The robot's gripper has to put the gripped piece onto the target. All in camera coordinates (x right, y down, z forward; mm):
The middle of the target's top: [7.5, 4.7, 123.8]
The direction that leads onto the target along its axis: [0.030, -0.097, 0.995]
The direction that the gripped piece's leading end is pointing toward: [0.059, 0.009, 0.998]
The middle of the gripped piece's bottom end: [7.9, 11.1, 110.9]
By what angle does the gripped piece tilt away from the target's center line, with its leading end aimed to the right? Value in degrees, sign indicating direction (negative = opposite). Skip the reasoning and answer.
1.7
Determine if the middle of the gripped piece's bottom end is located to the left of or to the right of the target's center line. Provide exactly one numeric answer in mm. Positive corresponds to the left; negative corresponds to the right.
-0.9
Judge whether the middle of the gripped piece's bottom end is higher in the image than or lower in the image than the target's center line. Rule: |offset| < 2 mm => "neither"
Lower
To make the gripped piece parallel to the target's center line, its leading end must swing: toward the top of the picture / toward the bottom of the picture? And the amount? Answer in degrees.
Up, 6.0 deg
